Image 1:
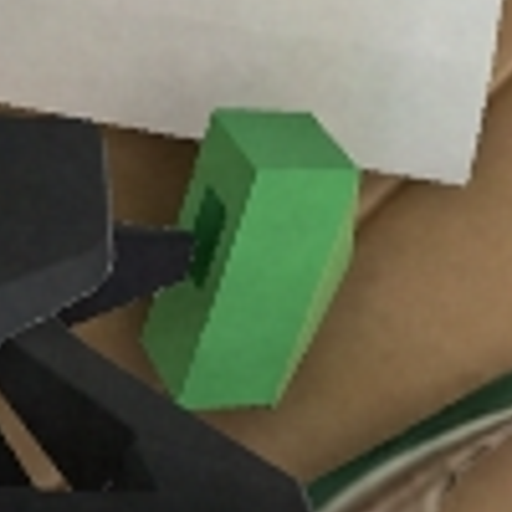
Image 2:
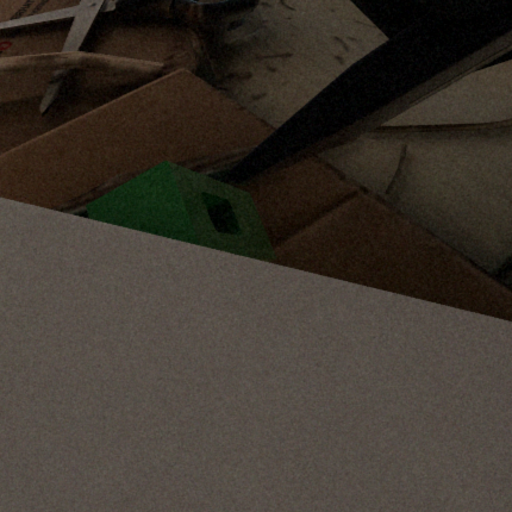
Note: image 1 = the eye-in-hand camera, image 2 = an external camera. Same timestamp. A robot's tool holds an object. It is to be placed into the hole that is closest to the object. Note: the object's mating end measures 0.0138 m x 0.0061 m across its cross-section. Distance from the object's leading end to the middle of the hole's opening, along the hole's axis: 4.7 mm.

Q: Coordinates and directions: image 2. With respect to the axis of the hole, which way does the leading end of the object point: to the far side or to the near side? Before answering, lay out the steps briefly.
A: If it were straight, the object would be seen about 76° from end-on
It's seen about 82° from end-on
Its back end leans 82 - 76 = 6° to the far side, so its leading end points to the near side
Answer: near side
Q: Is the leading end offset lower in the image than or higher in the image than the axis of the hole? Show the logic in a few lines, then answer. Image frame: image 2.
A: Leading end at [233, 180], hole at [222, 214]
Gap along the axis ≈ 4.7 mm
Pushed straight in, it lands at [212, 191]
Its miss has a component of 25.3 px toward the top of the picture
Scale that way ≈ 5.08 px/mm
Offset = 25.3 / 5.08 = 5.0 mm
Answer: higher
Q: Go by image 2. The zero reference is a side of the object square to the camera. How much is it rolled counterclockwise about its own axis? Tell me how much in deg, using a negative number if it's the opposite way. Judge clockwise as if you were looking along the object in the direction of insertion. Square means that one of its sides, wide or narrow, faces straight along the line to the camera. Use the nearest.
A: -11
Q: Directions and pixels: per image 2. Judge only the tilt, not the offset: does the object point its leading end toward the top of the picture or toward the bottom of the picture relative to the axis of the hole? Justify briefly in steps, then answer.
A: Leading end at [233, 180]
30 mm back along its center line: [384, 86]
If it were straight, that would be at [393, 99]
The difference has a component of 16.1 px toward the top of the picture
At about 5.93 px/mm, that's 16.1 / 5.93 = 2.7 mm
Its back end leans asin(2.7 / 30) = 5° that way, so its leading end points toward the bottom of the picture
Answer: down
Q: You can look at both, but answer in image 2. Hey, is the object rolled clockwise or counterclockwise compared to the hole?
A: counterclockwise
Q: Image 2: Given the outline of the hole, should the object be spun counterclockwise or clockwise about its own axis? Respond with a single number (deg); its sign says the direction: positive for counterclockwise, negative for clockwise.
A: -6
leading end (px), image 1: [190, 254]
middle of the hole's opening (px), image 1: [204, 238]
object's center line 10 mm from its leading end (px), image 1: [132, 263]
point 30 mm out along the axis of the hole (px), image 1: [24, 238]
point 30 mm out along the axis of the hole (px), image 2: [377, 140]
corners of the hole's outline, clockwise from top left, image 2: [199, 190], [228, 199], [243, 235], [215, 232]
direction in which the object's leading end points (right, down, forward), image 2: [-0.80, 0.48, 0.36]
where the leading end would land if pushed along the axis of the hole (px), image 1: [217, 254]
